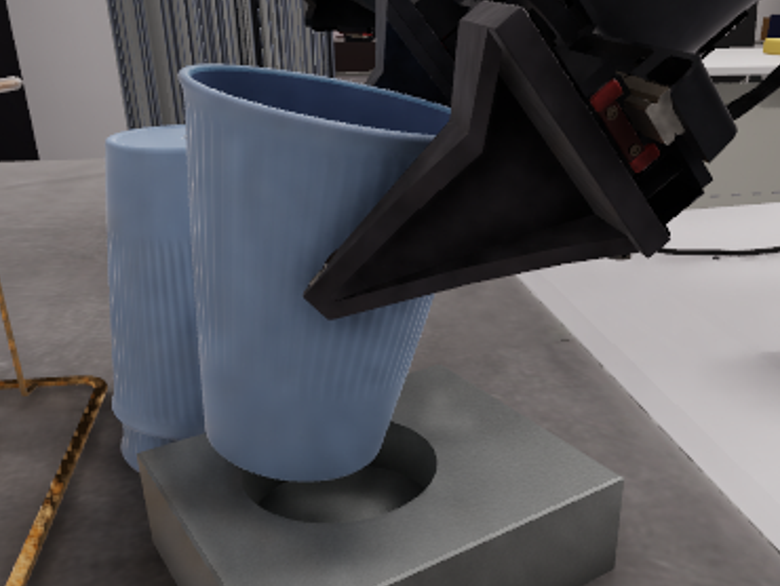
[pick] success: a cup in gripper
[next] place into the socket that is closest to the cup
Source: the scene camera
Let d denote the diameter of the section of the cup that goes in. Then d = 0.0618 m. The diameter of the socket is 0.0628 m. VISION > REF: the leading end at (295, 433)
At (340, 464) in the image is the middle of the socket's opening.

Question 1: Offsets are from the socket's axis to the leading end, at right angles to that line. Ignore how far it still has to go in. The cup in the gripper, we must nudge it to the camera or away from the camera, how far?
To the camera, 9 mm.

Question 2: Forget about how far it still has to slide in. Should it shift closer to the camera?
Yes

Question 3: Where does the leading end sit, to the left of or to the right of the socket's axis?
left
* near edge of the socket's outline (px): (347, 522)
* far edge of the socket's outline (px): (334, 417)
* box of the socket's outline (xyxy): [241, 417, 437, 523]
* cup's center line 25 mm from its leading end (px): (304, 365)
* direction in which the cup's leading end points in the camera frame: [-0.19, 0.89, 0.40]
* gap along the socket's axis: 8 mm
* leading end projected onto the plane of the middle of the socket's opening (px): (297, 454)
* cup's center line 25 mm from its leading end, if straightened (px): (289, 364)
